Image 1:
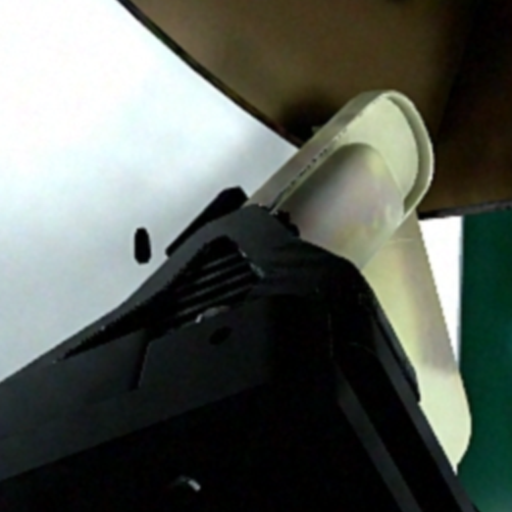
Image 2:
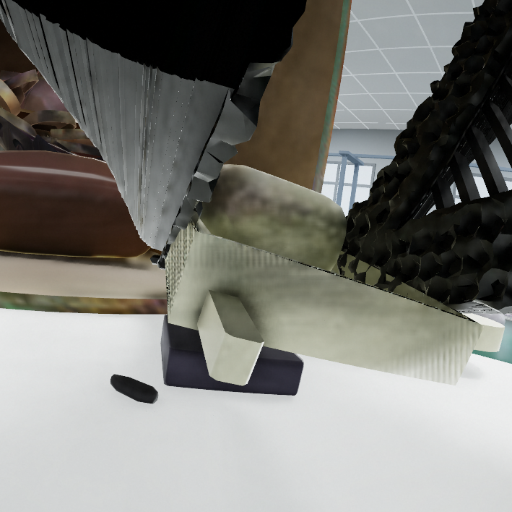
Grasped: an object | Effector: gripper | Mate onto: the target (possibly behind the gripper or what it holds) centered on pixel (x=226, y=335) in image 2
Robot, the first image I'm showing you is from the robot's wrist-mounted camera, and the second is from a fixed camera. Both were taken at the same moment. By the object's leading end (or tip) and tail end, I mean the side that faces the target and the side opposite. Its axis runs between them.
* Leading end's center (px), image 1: (282, 250)
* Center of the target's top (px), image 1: (238, 253)
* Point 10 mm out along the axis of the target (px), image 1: (263, 250)
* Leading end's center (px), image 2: (244, 254)
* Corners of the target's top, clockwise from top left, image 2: (163, 312), (266, 325), (308, 363), (167, 349)
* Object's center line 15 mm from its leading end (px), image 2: (268, 182)
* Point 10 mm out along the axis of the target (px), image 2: (235, 288)
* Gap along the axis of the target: 0.0169 m
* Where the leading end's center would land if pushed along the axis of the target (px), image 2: (230, 336)
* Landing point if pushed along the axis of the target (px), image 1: (238, 255)
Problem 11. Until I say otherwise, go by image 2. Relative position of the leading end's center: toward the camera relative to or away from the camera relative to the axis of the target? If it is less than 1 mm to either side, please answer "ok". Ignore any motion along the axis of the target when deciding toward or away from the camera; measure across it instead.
ok
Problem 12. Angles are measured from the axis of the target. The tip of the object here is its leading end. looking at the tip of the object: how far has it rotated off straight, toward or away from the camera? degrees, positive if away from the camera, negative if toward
+6°
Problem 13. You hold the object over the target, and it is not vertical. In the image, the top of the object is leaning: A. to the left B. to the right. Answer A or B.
B
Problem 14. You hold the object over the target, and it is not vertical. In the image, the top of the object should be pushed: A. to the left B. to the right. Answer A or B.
A
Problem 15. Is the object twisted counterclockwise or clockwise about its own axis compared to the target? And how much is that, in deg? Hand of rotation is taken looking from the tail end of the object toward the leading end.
Counterclockwise, 1 deg
